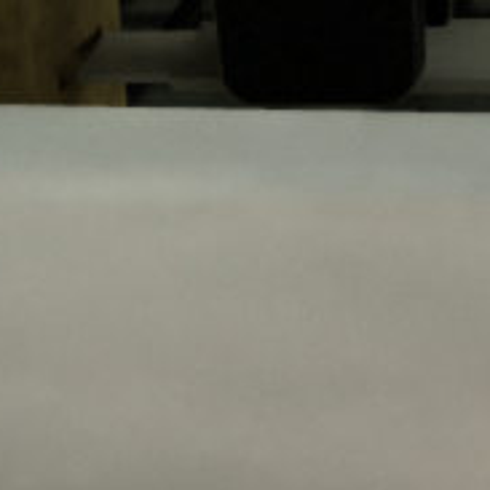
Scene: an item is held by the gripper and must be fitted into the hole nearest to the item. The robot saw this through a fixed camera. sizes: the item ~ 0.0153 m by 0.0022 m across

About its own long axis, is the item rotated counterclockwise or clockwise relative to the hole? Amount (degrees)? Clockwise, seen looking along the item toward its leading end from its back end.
counterclockwise, 7°
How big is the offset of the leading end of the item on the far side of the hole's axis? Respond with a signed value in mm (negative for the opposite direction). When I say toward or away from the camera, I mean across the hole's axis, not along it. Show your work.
Leading end at (91, 56), hole at (81, 58)
Gap along the axis ≈ 2.3 mm
Pushed straight in, it lands at (73, 56)
Its miss has a component of 8.2 px closer to the camera
Scale that way ≈ 2.85 px/mm
Offset = 8.2 / 2.85 = 2.9 mm
Final answer: -2.9
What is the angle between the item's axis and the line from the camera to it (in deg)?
70°
